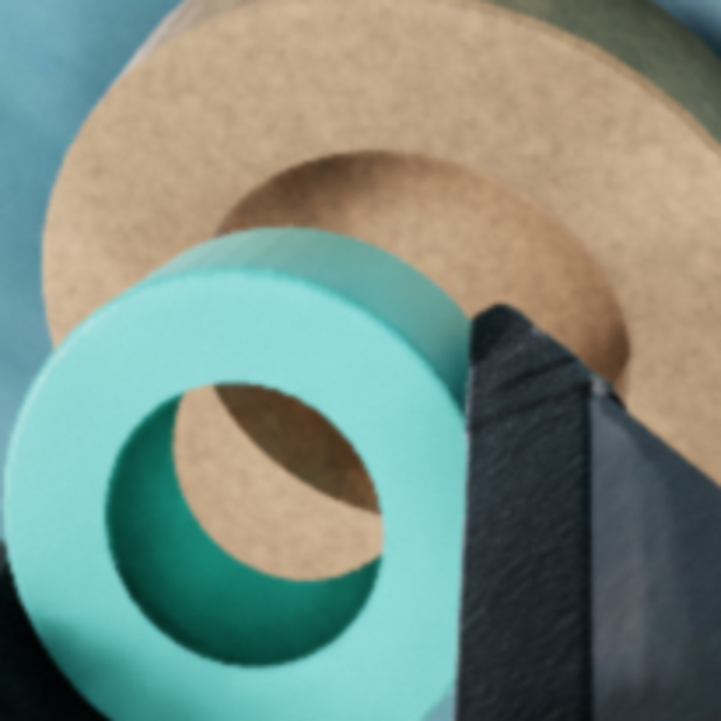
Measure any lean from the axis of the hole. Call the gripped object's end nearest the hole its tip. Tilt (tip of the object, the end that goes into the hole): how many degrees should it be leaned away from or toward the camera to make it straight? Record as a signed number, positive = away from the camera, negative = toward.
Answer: -21°
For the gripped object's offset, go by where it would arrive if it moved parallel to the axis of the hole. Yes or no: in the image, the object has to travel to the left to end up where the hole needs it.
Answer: No
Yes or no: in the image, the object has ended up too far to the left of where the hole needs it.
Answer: Yes
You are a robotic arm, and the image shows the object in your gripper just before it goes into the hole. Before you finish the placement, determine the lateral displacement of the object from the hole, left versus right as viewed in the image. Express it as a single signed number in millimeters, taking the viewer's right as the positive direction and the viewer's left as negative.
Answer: -6.4 mm
